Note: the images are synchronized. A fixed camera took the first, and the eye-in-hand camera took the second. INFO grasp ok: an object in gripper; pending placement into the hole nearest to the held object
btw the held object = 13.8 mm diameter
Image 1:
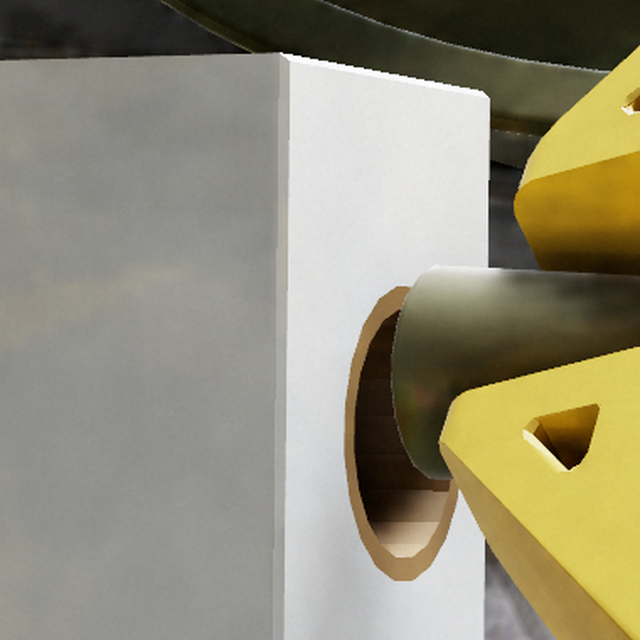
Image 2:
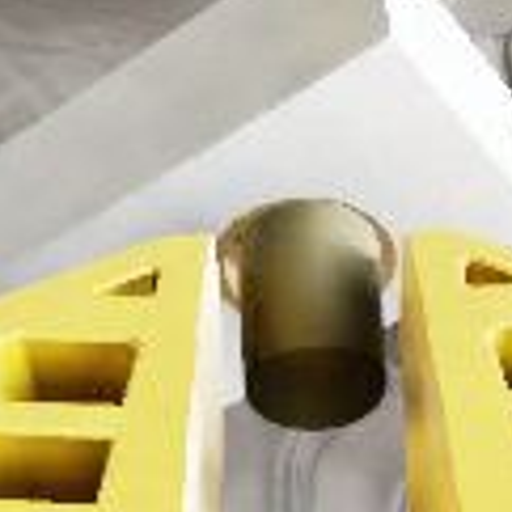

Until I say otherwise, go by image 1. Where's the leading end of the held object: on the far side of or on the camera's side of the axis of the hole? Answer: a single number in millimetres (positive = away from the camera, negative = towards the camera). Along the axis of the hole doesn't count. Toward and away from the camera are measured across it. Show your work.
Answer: Image 1: leading end at (433, 372), hole at (405, 433)
Image 2: leading end at (307, 250), hole at (303, 267)
Let g be the gap along the axis, d the offset away from image 1's camera, and s the offset downward in image 1
s ≈ -4.0 mm
In image 1 it looks 1.8 mm out along the axis: 0.91 g + 0.41 d = 1.8
In image 2 it looks 0.5 mm across the axis (right is positive): 0.56 d - 0.83 s = 0.5
Solving: g = 4.2 mm, d = -5.0 mm
Answer: -5.0

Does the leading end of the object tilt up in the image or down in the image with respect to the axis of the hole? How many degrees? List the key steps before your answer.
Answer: Leading end at (433, 372)
10 mm back along its center line: (576, 374)
If it were straight, that would be at (576, 372)
The difference has a component of 1.7 px down in the image
At about 15.66 px/mm, that's 1.7 / 15.66 = 0.1 mm
Its rear end leans asin(0.1 / 10) = 1° that way, so its leading end points up in the image
Answer: up, 1 deg
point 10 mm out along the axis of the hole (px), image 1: (545, 434)
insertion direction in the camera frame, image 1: [-0.91, -0.01, 0.41]
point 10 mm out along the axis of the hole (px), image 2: (309, 337)
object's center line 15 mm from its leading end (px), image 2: (314, 365)
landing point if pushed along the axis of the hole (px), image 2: (305, 222)
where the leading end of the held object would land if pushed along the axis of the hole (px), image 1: (374, 372)

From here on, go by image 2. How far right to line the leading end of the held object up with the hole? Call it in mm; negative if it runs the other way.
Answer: -0.5

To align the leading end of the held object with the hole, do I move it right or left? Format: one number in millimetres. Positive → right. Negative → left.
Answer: -0.5
